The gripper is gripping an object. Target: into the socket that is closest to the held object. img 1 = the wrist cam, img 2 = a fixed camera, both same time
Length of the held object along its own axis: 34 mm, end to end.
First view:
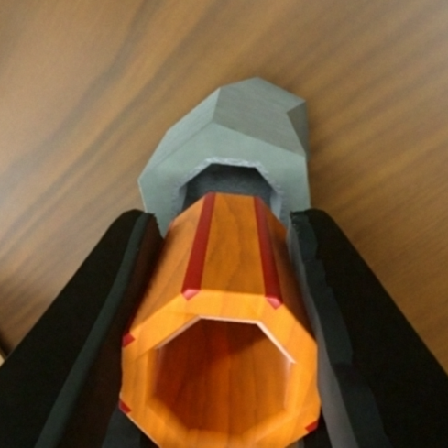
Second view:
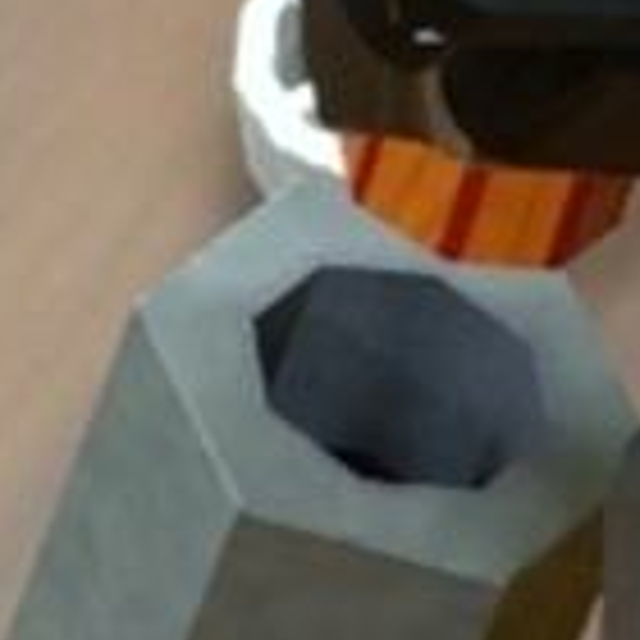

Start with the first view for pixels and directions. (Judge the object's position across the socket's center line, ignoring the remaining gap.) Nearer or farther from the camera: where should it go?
farther

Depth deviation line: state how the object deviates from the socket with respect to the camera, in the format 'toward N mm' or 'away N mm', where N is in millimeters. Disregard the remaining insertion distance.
toward 1.9 mm

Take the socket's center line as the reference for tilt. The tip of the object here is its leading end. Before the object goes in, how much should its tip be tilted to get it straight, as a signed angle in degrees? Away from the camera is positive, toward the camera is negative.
-6°

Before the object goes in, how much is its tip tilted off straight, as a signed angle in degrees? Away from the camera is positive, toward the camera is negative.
+6°

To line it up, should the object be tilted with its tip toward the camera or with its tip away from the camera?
Tilt it 6° with its tip toward the camera.
